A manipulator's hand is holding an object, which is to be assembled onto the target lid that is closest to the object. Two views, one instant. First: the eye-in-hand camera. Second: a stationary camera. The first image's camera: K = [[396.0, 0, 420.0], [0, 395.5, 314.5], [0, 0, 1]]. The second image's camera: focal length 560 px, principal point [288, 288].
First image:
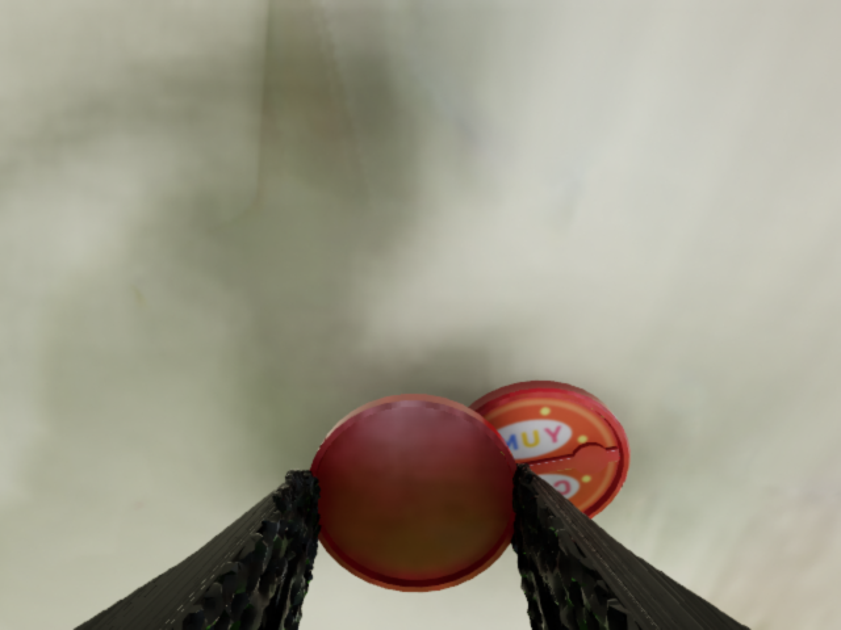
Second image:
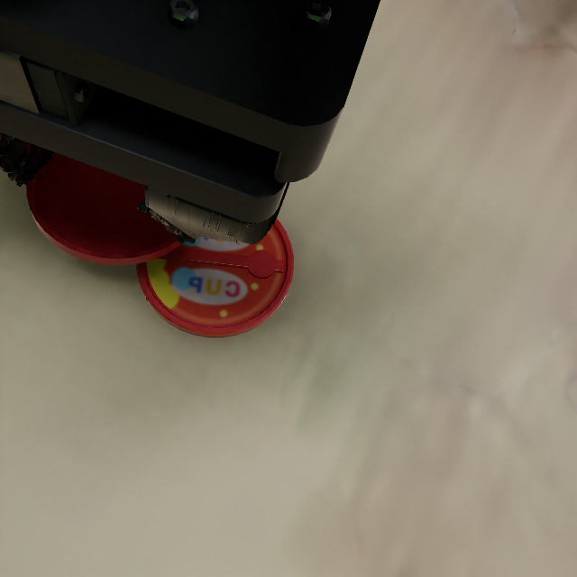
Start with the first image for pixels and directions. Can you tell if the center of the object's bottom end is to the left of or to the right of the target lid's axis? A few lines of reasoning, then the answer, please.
Leading end at [414, 489], target lid at [536, 469]
Gap along the axis ≈ 12.0 mm
Pushed straight on, it lands at [416, 455]
Its miss has a component of 116.7 px to the left
Scale that way ≈ 3.73 px/mm
Offset = 116.7 / 3.73 = 31.3 mm
=> left
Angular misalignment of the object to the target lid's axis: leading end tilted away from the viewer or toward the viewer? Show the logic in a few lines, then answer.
Leading end at [414, 489]
10 mm back along its center line: [412, 519]
If it were straight, that would be at [412, 524]
The difference has a component of 5.4 px toward the viewer
At about 3.52 px/mm, that's 5.4 / 3.52 = 1.5 mm
Its rear end leans asin(1.5 / 10) = 9° that way, so its leading end points away from the viewer
=> away
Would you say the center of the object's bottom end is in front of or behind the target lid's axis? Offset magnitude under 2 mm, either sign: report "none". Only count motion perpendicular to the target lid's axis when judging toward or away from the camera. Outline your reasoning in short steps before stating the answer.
The first image: leading end at [414, 489], target lid at [536, 469]
The second image: leading end at [119, 194], target lid at [216, 258]
Let g be the gap along the axis, d the offset away from the first image's camera, and s the offset to the right in the first image
s ≈ -31.3 mm
In the first image it looks -2.4 mm out along the axis: 0.69 g + 0.71 d + 0.14 s = -2.4
In the second image it looks 17.6 mm out along the axis: 0.39 g - 0.91 d - 0.15 s = 17.6
Solving: g = 12.1 mm, d = -9.0 mm
=> in front
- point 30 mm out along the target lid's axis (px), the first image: [572, 577]
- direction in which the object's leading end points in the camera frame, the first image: [0.02, -0.20, 0.98]
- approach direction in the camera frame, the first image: [0.03, -0.35, 0.93]
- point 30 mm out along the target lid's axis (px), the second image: [218, 214]
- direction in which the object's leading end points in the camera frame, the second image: [-0.19, 0.47, 0.86]
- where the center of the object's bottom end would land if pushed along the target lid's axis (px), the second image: [125, 213]
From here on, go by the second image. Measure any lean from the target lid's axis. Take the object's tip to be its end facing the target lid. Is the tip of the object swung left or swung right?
It's swung left.
